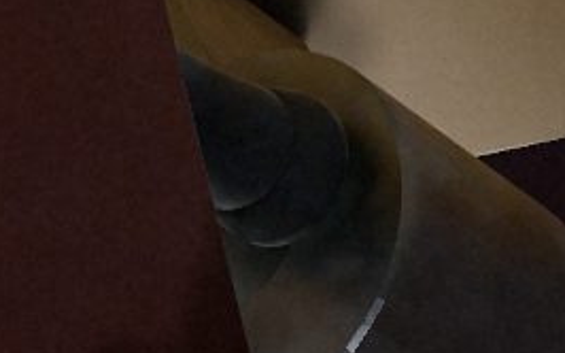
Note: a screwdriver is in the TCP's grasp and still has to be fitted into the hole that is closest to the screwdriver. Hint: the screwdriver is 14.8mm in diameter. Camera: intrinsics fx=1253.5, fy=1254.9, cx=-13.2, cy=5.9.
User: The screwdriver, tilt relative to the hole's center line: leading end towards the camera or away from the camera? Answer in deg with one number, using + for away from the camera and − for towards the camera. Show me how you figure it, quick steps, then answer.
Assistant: Leading end at (294, 176)
10 mm back along its center line: (227, 141)
If it were straight, that would be at (226, 134)
The difference has a component of 4.7 px towards the camera
At about 7.53 px/mm, that's 4.7 / 7.53 = 0.6 mm
Its rear end leans asin(0.6 / 10) = 3° that way, so its leading end points away from the camera
Answer: 3
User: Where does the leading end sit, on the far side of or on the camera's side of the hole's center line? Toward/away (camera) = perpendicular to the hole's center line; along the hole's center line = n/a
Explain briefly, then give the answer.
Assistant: Leading end at (294, 176), hole at (227, 229)
Gap along the axis ≈ 0.0 mm
Pushed straight in, it lands at (294, 177)
Its miss has a component of 31.2 px towards the camera
Scale that way ≈ 7.54 px/mm
Offset = 31.2 / 7.54 = 4.1 mm
Answer: camera's side
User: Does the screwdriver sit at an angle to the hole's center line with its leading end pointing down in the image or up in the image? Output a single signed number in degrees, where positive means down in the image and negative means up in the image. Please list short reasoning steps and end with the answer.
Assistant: Leading end at (294, 176)
10 mm back along its center line: (227, 141)
If it were straight, that would be at (226, 134)
The difference has a component of 6.2 px down in the image
At about 11.02 px/mm, that's 6.2 / 11.02 = 0.6 mm
Its rear end leans asin(0.6 / 10) = 3° that way, so its leading end points up in the image
Answer: -3
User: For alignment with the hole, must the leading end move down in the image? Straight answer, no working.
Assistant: yes
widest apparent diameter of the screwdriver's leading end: 143 px
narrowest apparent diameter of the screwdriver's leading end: 112 px
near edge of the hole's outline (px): (281, 264)
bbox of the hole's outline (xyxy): [164, 151, 296, 310]
